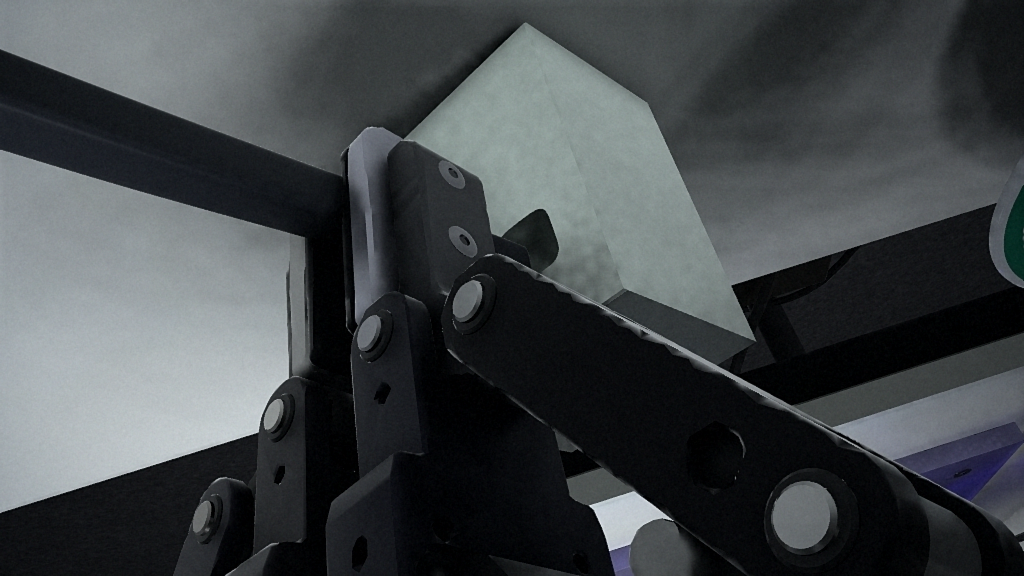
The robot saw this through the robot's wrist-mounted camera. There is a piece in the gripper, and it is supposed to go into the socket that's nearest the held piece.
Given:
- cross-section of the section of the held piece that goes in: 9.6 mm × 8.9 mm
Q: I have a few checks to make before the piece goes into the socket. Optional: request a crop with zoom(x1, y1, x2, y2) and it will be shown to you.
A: zoom(430, 170, 640, 380)
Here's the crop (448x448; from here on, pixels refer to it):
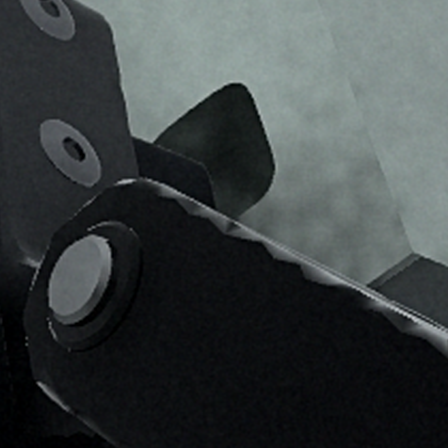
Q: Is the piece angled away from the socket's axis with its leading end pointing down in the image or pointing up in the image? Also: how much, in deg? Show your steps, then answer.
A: Leading end at (183, 218)
10 mm back along its center line: (102, 191)
If it were straight, that would be at (103, 188)
The difference has a component of 3.0 px down in the image
At about 11.72 px/mm, that's 3.0 / 11.72 = 0.3 mm
Its rear end leans asin(0.3 / 10) = 2° that way, so its leading end points up in the image
Answer: Up, 2°
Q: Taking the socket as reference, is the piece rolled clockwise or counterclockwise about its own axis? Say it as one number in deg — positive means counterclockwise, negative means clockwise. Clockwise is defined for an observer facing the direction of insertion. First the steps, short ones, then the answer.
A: Across its leading end, its midline runs from (176, 175) to (189, 261)
Matched to the socket, that would run from (170, 179) to (195, 257)
So it's rolled about 10° clockwise
Answer: -10
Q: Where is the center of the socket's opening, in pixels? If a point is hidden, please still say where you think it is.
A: (207, 166)
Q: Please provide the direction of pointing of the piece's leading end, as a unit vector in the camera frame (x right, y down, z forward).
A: [0.69, 0.21, 0.69]
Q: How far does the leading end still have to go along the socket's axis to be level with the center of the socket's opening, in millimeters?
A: 1.2 mm
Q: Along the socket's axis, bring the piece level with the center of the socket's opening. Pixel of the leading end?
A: (192, 221)
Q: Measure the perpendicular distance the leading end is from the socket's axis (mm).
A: 5.1 mm
